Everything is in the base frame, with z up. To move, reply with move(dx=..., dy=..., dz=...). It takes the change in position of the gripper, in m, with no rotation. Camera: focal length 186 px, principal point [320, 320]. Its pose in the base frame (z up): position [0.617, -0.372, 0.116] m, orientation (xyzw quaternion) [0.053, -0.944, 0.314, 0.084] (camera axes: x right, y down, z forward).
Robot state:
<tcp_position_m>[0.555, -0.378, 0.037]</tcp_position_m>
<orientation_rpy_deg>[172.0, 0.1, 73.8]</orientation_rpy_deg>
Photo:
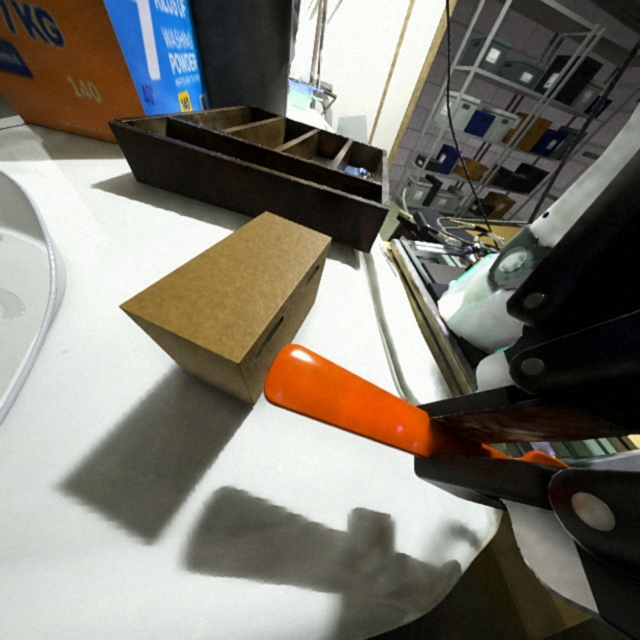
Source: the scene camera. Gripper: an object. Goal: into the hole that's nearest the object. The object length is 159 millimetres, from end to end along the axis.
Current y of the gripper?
-0.378 m
